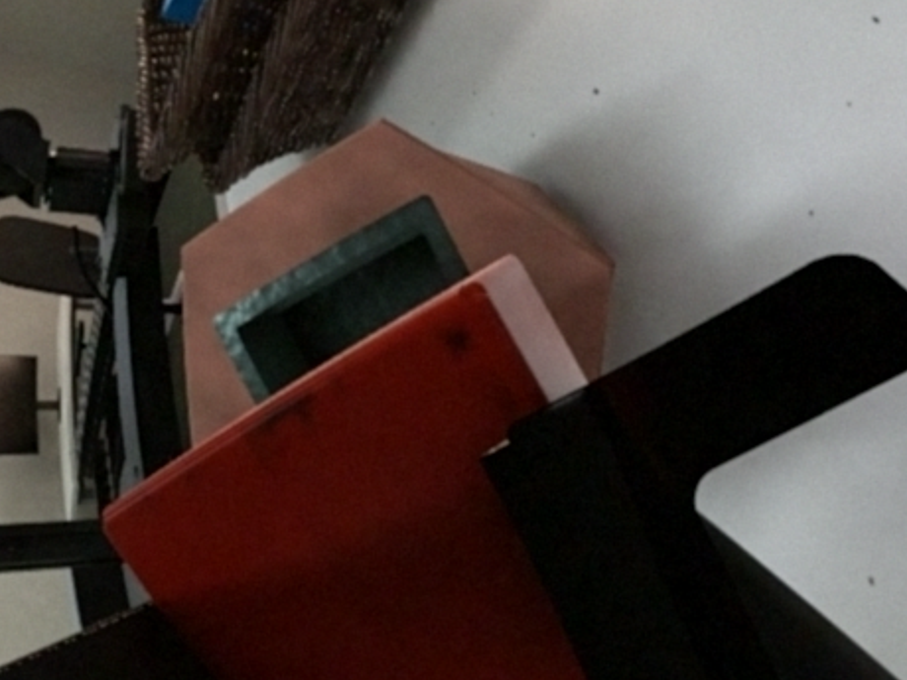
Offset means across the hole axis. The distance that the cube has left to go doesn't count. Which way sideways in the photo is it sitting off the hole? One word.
right

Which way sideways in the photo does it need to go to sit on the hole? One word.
left

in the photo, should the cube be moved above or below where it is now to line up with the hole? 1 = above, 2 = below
1

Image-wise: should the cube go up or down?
Up

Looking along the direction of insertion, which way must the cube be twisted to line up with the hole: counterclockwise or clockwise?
clockwise

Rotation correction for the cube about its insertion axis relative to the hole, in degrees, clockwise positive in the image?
+3.7
